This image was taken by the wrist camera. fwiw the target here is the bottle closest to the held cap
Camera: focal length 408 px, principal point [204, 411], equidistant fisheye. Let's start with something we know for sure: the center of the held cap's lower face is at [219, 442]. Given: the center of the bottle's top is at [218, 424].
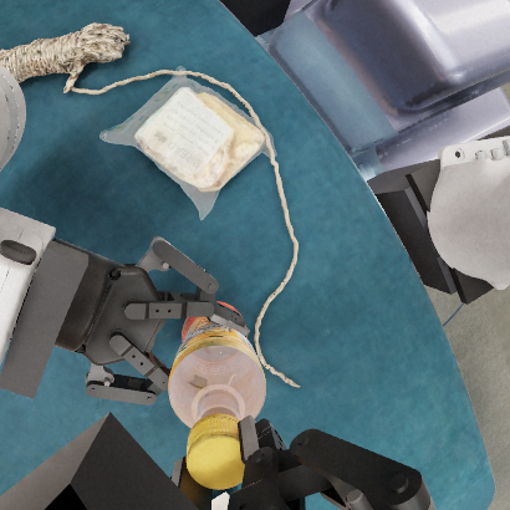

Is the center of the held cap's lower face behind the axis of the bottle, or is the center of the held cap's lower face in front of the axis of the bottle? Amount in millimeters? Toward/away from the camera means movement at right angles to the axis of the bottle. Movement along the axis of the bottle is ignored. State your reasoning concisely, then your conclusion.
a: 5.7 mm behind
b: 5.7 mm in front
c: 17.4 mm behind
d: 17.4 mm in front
Leading end at [219, 442], bottle at [218, 424]
Gap along the axis ≈ 29.2 mm
Pushed straight on, it lands at [218, 415]
Its miss has a component of 9.2 px toward the viewer
Scale that way ≈ 1.61 px/mm
Offset = 9.2 / 1.61 = 5.7 mm
=> b

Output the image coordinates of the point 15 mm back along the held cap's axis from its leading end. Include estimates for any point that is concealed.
[219, 457]

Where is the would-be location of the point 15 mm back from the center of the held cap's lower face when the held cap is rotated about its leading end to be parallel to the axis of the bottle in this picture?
[219, 458]
